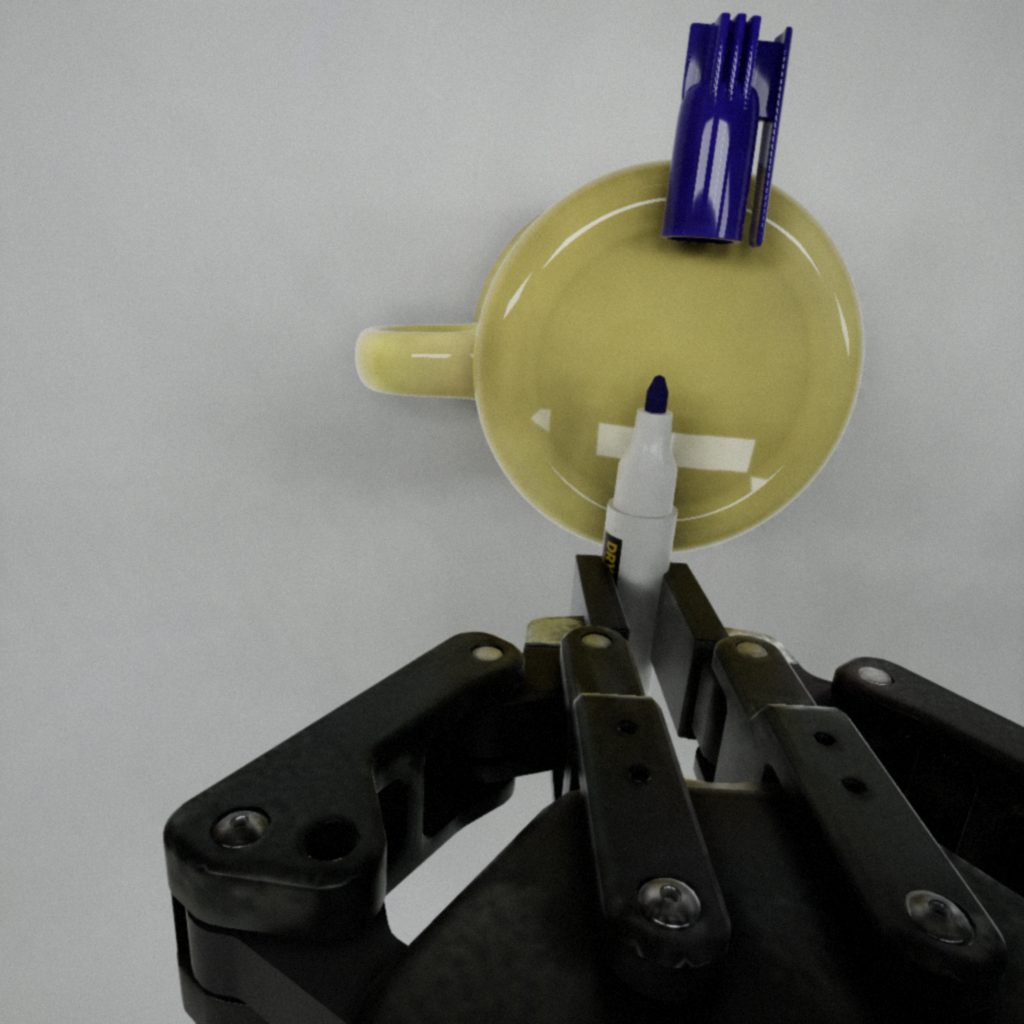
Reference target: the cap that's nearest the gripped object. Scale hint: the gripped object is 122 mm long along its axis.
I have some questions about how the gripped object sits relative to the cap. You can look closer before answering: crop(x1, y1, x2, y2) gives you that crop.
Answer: crop(440, 210, 860, 630)
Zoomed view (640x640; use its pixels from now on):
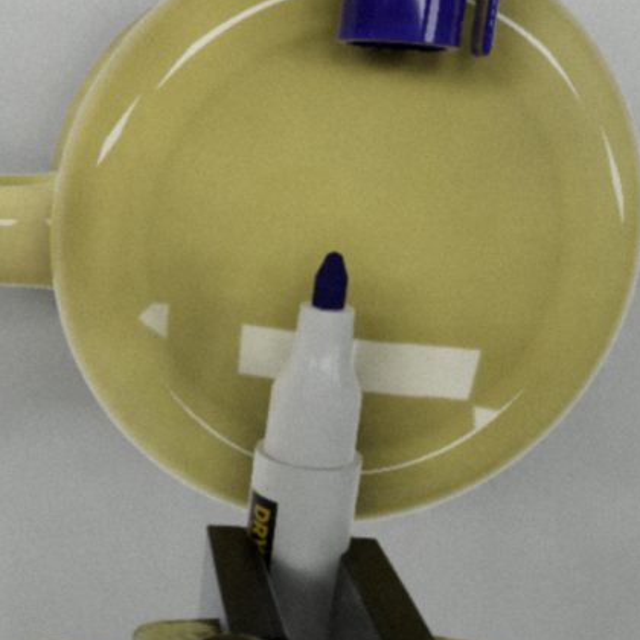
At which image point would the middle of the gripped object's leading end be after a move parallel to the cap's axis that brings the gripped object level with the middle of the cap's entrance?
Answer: (363, 40)
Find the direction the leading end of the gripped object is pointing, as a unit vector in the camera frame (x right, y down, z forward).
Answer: [0.07, -0.94, -0.34]
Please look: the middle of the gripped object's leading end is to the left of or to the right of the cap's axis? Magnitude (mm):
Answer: 4.3 mm left
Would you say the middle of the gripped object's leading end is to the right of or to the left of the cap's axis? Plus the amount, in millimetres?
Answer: 4.3 mm left
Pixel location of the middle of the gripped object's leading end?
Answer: (335, 251)
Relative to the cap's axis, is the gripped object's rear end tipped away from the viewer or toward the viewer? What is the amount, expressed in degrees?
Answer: 3 deg away
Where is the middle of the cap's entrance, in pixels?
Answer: (396, 46)
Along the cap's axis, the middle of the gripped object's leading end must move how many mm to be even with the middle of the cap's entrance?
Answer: 26.5 mm
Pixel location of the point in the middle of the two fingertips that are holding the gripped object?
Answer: (284, 592)
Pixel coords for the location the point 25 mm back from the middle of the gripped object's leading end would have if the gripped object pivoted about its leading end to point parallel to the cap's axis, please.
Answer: (311, 431)
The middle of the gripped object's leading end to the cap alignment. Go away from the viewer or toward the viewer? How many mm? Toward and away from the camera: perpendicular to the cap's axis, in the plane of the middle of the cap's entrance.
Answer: Hard to tell from this view: somewhere between 1.0 mm away and 12.0 mm away. A closer look or another angle would help.
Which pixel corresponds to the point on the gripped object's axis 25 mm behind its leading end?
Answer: (311, 428)
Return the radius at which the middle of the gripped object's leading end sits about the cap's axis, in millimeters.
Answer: 7.9
